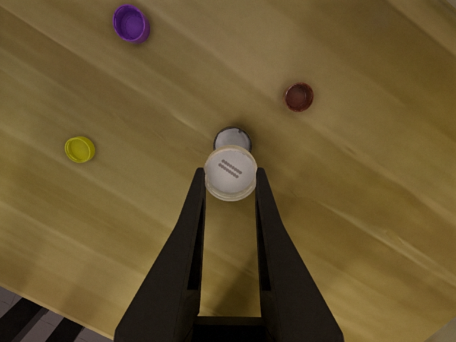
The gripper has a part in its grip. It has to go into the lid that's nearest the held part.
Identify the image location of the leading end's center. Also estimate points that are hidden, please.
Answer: (230, 169)

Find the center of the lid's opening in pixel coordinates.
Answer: (232, 146)

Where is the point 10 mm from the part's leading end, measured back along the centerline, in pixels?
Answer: (230, 175)

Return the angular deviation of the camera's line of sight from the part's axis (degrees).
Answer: 17

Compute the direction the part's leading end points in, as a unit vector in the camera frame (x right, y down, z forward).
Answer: [0.03, -0.30, 0.95]

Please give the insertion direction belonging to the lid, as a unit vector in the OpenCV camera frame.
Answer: [0.04, -0.30, 0.95]

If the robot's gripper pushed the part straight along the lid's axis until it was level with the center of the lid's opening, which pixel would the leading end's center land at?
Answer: (233, 134)

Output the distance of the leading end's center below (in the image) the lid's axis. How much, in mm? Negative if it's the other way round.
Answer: -13.3

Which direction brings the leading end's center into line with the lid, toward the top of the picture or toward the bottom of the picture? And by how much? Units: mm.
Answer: 13.3 mm down
